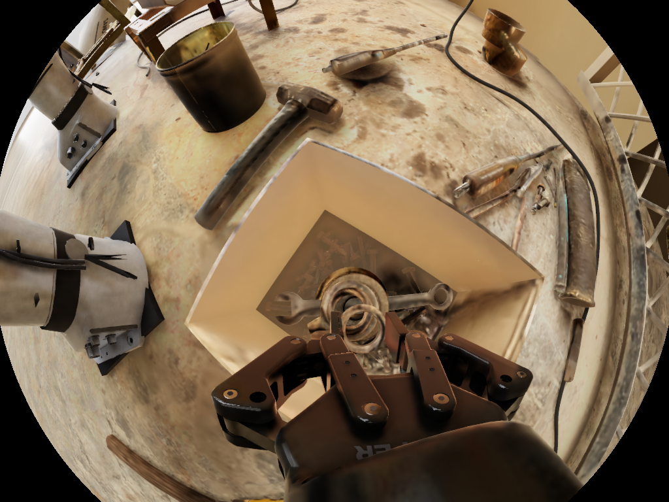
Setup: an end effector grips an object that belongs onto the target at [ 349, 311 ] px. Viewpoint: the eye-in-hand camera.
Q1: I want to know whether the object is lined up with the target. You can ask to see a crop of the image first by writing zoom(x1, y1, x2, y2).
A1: zoom(300, 260, 430, 390)
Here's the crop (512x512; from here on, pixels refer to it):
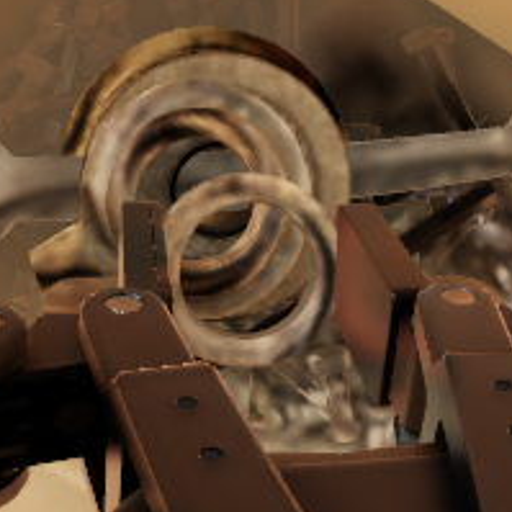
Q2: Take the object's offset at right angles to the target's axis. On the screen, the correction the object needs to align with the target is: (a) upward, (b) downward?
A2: (a) upward
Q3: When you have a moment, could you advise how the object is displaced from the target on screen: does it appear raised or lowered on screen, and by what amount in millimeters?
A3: Lowered, 12 mm
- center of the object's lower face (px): [244, 268]
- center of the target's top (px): [195, 203]
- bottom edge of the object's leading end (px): [243, 361]
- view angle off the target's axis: 4 deg
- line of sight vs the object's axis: 12 deg
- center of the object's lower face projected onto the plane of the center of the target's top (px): [242, 266]
